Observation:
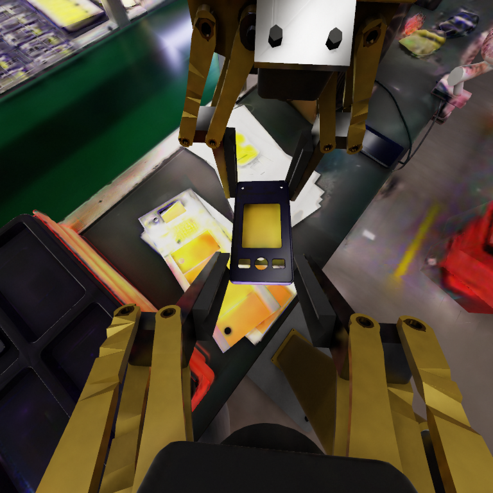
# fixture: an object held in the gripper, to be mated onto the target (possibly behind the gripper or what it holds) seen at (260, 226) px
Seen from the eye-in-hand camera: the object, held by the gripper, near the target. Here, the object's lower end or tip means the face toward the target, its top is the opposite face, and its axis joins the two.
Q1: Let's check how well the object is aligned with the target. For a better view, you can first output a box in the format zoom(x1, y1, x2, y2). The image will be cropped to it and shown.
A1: zoom(160, 140, 330, 310)
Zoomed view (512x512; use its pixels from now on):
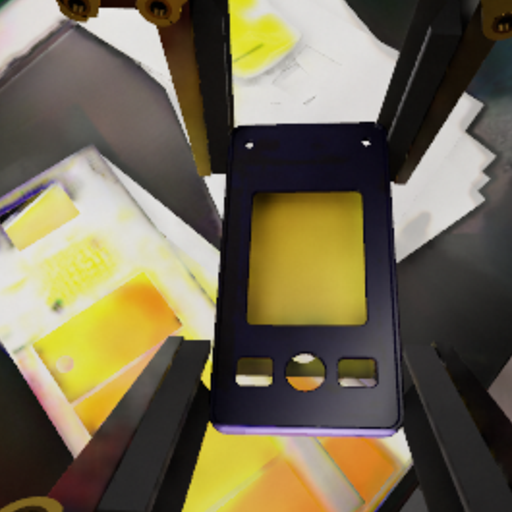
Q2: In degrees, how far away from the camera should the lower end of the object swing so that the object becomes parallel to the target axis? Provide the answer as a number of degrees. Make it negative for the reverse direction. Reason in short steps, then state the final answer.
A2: Lower end at (306, 268)
10 mm back along its center line: (306, 252)
If it were straight, that would be at (309, 255)
The difference has a component of 2.4 px further from the camera
At about 3.15 px/mm, that's 2.4 / 3.15 = 0.8 mm
Its top leans asin(0.8 / 10) = 5° that way, so its lower end points nearer to the camera
Answer: 5
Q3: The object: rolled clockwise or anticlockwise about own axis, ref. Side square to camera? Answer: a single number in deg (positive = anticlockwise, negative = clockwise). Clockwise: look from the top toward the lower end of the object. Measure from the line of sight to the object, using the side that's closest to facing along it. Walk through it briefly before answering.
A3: Across its lower end, its midline runs from (222, 268) to (392, 268)
Square to the camera, that would run from (222, 267) to (392, 269)
So it's rolled about 1° anticlockwise
Answer: 1
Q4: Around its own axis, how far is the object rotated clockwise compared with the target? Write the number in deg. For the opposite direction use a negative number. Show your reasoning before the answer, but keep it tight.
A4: Across its lower end, its midline runs from (222, 268) to (392, 268)
Matched to the target, that would run from (221, 268) to (392, 268)
So it's rolled about 0°
Answer: 0
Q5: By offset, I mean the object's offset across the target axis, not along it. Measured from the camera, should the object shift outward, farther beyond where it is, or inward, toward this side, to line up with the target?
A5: Outward
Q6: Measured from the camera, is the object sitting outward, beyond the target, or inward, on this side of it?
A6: Inward
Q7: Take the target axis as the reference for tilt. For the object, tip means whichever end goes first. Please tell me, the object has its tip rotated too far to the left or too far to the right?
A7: Too far to the right.
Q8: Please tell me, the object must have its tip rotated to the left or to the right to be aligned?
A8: To the left.
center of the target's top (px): (303, 259)
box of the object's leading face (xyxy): [209, 133, 402, 439]
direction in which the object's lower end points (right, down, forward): [0.07, 0.38, 0.92]
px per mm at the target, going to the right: 3.0
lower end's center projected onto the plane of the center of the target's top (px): (303, 281)
